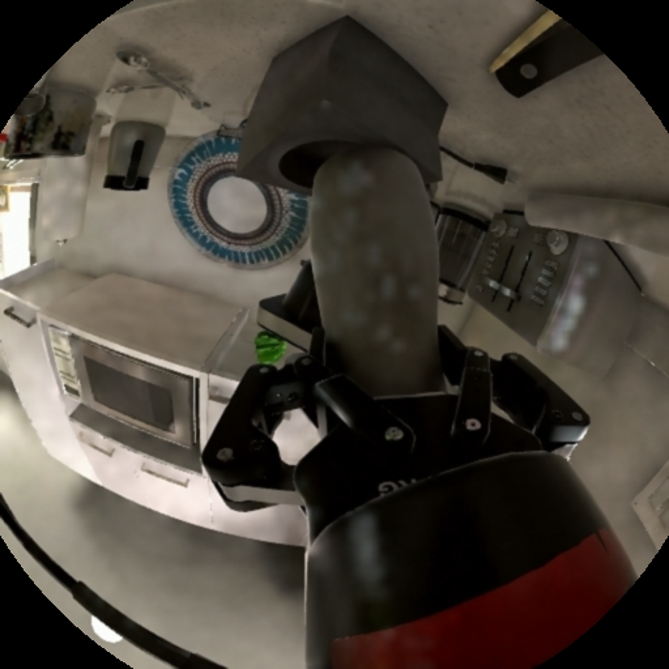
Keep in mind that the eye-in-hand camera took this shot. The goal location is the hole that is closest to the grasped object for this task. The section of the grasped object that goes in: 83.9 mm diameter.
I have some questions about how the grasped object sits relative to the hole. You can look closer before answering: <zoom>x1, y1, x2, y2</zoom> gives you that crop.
<zoom>200, 110, 550, 460</zoom>
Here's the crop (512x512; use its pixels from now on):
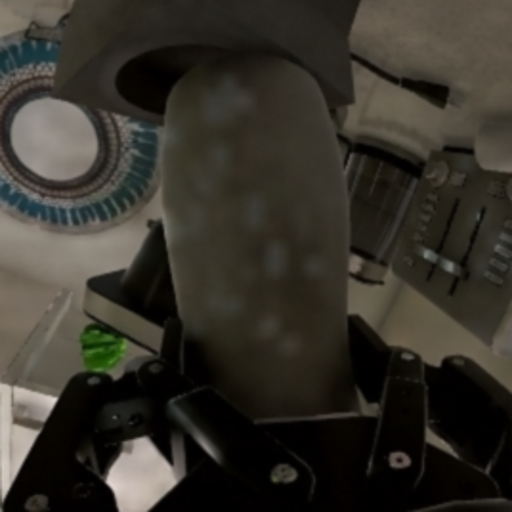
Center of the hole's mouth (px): (196, 88)
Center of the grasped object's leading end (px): (244, 105)
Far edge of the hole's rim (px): (199, 119)
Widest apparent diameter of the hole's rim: 164 px
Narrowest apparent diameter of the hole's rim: 74 px
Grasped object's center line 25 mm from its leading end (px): (249, 143)
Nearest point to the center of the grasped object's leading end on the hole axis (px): (195, 105)
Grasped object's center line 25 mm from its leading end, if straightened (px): (244, 148)
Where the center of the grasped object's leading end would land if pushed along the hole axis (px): (244, 87)
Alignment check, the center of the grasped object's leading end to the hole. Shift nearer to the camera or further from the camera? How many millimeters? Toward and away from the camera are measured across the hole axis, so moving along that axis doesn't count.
Unclear from this view: probably between 4.0 mm nearer and 6.0 mm further. I'd look again from closer, or from another side.
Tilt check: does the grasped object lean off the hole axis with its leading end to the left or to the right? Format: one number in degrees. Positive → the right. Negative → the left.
-5
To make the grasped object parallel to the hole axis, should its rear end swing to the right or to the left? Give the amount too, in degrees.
5° left
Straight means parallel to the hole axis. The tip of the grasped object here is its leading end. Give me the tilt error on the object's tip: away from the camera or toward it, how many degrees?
Away from the camera, 14°
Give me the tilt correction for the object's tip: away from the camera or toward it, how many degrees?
Toward the camera, 14°
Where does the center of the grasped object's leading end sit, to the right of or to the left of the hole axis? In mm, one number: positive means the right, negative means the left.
25.2
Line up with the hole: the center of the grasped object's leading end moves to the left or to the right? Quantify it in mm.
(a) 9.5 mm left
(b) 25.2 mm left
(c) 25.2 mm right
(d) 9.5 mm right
b
